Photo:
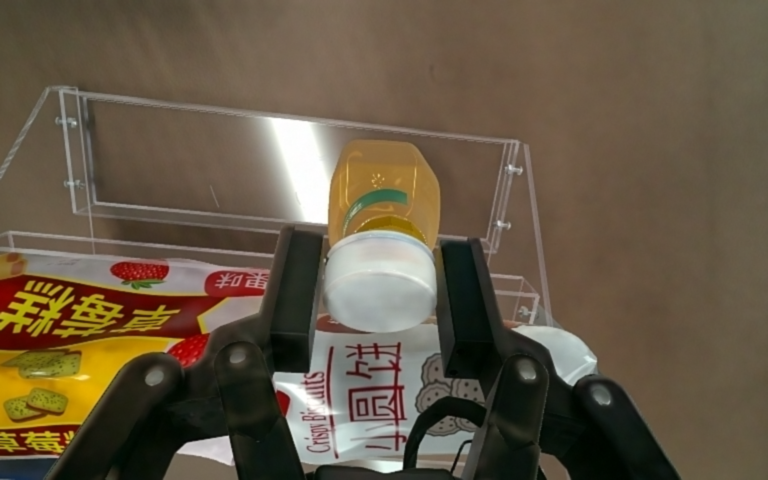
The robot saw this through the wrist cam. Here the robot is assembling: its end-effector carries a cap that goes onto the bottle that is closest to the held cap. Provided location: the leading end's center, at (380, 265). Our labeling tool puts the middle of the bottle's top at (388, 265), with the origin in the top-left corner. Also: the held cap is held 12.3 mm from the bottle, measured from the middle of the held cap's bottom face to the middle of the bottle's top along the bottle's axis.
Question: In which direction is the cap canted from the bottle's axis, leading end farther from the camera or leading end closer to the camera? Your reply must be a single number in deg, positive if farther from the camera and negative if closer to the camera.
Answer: -29.8
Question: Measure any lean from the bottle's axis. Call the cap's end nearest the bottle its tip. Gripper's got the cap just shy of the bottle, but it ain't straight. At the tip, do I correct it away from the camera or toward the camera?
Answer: Away
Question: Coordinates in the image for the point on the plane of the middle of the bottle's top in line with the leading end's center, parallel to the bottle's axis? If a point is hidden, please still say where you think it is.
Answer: (379, 253)
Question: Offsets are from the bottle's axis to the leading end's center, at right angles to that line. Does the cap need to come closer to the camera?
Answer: No.
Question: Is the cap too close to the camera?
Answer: Yes.
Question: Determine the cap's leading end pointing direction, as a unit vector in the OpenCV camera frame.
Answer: [0.01, -0.76, 0.65]
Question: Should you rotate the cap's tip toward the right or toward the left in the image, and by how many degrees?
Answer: Toward the left, 4.0°
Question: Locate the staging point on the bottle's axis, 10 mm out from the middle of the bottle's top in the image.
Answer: (389, 276)
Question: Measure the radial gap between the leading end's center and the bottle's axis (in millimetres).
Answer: 6
